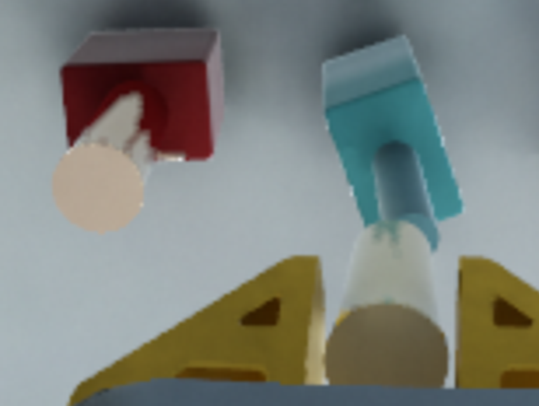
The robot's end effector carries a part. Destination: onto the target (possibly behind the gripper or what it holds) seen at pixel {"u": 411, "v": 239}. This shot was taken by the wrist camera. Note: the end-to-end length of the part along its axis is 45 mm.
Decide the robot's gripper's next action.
Swing the part's rear end 3.2° to the right and 9.5° further from the camera, pivoting on its leading end. Shift the part 3.7 mm to the right and 3.0 mm further from the camera. Then push it straight on.
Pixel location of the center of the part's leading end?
(391, 257)
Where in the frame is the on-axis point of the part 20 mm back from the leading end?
(389, 297)
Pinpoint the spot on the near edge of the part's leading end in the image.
(384, 219)
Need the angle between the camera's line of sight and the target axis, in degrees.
24.1
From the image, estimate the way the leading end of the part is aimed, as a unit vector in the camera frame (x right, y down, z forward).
[-0.03, -0.12, 0.99]
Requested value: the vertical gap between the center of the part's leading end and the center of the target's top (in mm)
12.3
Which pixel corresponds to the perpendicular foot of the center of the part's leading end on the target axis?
(418, 270)
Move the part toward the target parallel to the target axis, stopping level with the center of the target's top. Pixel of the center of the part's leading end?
(386, 227)
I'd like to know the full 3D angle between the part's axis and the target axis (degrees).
10.0
